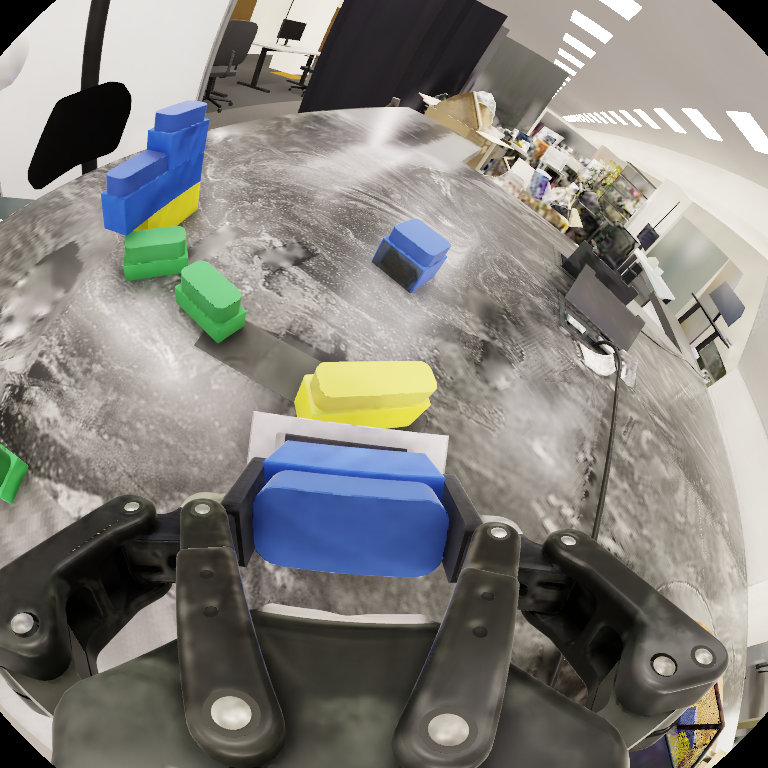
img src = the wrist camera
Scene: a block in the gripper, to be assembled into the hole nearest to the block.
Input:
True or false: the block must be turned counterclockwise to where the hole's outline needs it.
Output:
False
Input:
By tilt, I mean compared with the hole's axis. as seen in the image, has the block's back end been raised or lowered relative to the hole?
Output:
it's been lowered.
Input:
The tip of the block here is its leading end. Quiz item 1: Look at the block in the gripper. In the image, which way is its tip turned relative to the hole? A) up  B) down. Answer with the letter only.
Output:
A
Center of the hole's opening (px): (340, 476)
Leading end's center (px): (353, 481)
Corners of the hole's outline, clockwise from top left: (276, 431), (413, 449), (405, 518), (269, 500)
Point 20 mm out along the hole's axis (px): (337, 483)
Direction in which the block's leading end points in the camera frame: [-0.06, -0.03, 1.00]
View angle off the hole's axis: 8°
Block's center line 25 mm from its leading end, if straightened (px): (352, 491)
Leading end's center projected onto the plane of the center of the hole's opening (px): (353, 479)
